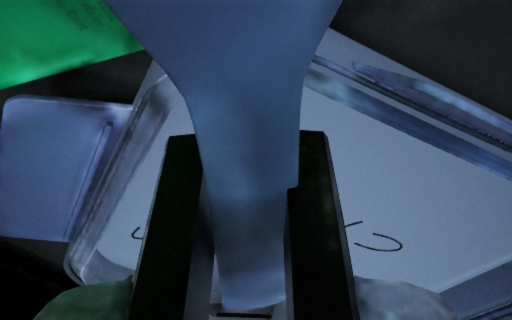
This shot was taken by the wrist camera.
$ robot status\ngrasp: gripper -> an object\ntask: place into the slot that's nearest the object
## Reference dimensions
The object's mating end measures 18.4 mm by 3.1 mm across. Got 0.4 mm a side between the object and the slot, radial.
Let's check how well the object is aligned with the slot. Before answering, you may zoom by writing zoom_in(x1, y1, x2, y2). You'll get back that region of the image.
zoom_in(180, 150, 350, 320)
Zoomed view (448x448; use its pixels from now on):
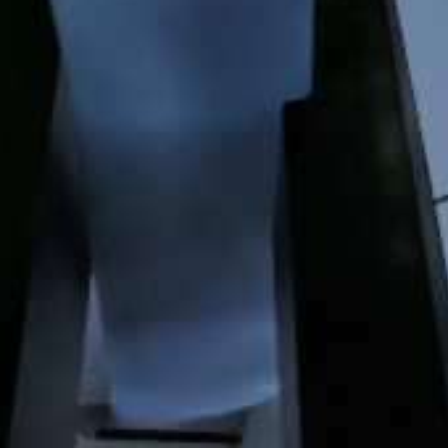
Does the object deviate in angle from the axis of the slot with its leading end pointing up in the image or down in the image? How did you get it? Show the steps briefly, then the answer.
Leading end at [202, 405]
50 mm back along its center line: [190, 257]
If it were straight, that would be at [194, 315]
The difference has a component of 58.6 px up in the image
At about 13.61 px/mm, that's 58.6 / 13.61 = 4.3 mm
Its back end leans asin(4.3 / 50) = 5° that way, so its leading end points down in the image
So: down
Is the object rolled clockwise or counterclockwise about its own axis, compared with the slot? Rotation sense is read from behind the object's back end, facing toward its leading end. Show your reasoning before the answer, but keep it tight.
Across its leading end, its midline runs from [154, 414] to [250, 397]
Matched to the slot, that would run from [153, 404] to [251, 407]
So it's rolled about 12° counterclockwise
So: counterclockwise
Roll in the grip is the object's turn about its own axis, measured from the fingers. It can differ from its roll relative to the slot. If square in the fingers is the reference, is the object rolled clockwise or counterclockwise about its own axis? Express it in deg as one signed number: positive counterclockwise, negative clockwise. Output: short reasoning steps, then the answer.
Across its leading end, its midline runs from [154, 414] to [250, 397]
Square in the fingers, that would run from [153, 406] to [251, 405]
So it's rolled about 10° counterclockwise
So: 10
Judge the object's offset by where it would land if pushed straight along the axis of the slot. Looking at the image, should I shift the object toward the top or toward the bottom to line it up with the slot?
Shift it toward the bottom of the image.
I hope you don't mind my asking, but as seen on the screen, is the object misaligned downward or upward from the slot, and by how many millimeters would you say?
Upward, 0.8 mm
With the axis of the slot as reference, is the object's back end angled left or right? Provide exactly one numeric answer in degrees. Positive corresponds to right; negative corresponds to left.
0
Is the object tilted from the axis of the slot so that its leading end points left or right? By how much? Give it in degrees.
0 deg
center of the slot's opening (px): [161, 423]
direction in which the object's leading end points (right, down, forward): [0.02, 0.47, 0.88]
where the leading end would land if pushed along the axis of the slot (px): [203, 415]
